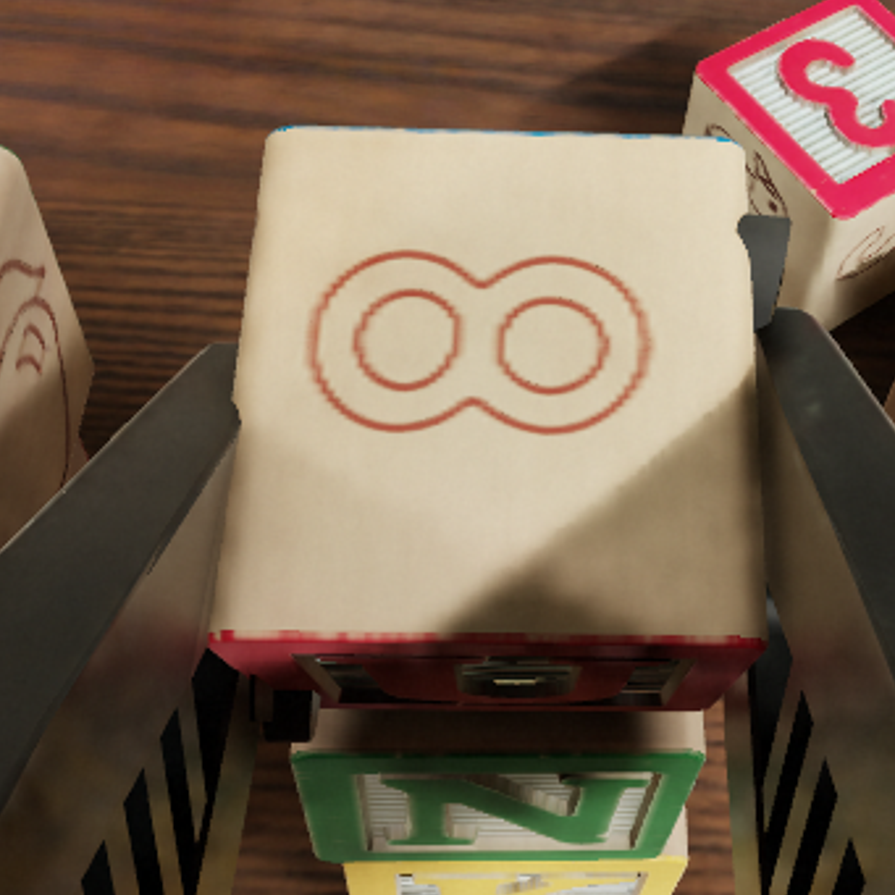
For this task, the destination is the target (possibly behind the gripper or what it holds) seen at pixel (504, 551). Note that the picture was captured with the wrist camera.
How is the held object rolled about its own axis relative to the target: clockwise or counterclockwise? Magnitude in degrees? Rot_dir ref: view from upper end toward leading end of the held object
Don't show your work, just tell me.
clockwise, 1°
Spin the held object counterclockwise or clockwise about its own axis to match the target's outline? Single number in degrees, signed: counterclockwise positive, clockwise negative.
1
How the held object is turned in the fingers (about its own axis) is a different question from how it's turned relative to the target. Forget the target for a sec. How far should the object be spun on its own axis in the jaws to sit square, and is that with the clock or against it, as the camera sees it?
2 degrees against the clock
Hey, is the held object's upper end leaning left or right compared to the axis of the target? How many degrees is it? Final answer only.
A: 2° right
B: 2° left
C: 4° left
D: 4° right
B
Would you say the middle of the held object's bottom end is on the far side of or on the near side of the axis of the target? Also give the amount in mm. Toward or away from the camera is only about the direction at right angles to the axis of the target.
far side, 1.7 mm
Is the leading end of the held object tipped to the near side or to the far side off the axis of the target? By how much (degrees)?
far side, 12°
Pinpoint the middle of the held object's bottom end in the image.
(503, 494)
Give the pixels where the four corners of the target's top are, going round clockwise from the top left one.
(330, 374), (681, 380), (708, 758), (288, 759)
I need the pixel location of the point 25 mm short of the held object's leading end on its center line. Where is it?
(498, 388)
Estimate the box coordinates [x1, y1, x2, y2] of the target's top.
[288, 374, 708, 759]
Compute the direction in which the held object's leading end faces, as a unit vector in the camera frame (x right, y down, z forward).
[-0.05, 0.47, 0.88]
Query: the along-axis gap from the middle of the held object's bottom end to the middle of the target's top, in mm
6.1 mm
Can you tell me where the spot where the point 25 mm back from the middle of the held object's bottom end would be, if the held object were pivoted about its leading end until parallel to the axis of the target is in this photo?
(517, 310)
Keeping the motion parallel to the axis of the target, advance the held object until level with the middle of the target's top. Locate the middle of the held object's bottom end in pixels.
(501, 529)
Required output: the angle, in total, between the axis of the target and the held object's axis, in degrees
12°
